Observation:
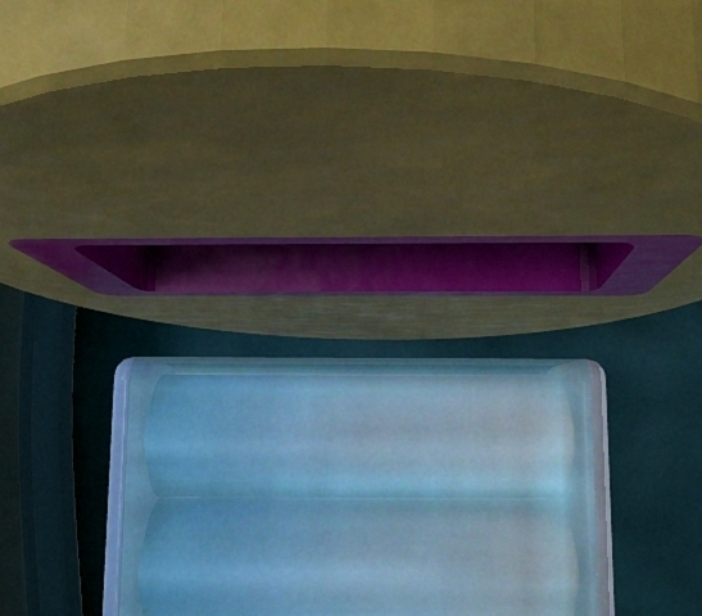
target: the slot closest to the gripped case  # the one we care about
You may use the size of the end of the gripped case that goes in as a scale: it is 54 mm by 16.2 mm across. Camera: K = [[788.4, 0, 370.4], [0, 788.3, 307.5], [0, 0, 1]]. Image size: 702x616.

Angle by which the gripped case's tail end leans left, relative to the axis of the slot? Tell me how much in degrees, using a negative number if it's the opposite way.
-1

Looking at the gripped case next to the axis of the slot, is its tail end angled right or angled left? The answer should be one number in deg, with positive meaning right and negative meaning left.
+1

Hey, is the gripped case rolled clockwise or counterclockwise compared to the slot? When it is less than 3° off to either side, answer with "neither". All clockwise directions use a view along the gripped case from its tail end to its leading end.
Clockwise

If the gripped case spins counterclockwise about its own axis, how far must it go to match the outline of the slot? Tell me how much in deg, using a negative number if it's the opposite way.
+5

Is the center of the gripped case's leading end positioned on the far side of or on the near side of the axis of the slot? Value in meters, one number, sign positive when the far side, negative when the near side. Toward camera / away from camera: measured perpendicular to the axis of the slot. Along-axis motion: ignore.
+0.0043

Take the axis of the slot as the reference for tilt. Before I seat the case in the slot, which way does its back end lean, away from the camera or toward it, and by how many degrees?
Away from the camera, by 3 degrees.

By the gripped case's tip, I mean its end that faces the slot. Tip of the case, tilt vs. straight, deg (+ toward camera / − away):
3°
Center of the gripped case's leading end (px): [360, 360]
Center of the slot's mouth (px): [354, 270]
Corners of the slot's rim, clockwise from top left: [66, 245], [639, 242], [597, 291], [140, 291]
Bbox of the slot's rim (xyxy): [66, 242, 639, 291]
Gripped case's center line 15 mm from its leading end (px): [360, 490]
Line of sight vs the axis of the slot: 75°
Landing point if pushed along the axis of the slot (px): [362, 279]
